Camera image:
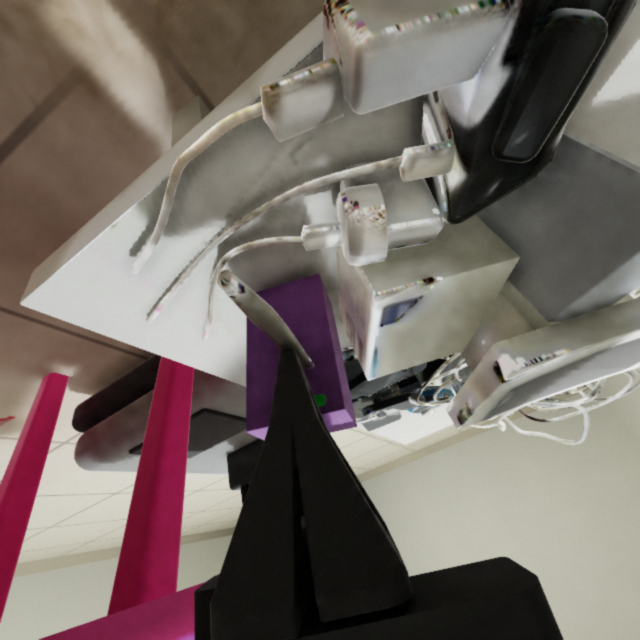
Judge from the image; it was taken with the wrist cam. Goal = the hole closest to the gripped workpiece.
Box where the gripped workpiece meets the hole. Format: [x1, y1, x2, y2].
[270, 310, 380, 420]
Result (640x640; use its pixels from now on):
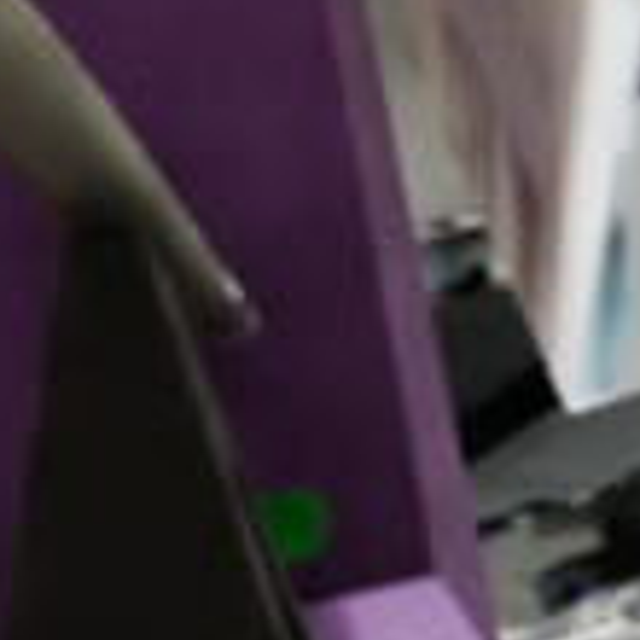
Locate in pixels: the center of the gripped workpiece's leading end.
[216, 335]
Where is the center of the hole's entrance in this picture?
[258, 531]
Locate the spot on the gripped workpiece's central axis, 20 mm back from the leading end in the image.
[136, 246]
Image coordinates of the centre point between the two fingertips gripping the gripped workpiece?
[113, 243]
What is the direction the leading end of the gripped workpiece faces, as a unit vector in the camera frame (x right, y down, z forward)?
[0.26, 0.47, 0.85]
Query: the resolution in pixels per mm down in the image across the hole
12.6
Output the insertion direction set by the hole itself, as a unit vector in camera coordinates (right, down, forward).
[0.26, 0.53, 0.81]
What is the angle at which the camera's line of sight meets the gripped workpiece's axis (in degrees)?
26
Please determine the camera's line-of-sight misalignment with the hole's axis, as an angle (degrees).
24
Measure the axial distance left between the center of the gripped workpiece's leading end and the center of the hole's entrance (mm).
1
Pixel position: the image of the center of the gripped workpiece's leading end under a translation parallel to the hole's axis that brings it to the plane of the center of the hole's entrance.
[221, 341]
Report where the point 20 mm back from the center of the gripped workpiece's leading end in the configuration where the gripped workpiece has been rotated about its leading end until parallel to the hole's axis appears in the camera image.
[137, 229]
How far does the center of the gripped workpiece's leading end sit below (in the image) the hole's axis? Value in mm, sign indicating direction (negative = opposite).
-17
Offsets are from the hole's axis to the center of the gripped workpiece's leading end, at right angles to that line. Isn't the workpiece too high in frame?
Yes
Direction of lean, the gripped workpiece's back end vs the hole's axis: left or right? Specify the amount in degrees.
0°
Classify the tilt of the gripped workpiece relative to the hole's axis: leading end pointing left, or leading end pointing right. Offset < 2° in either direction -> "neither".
neither
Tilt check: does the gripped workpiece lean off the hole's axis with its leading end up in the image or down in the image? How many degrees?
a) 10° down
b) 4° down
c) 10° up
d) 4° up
d
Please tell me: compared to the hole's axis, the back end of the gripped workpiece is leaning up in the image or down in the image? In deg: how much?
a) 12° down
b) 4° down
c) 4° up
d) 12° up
b
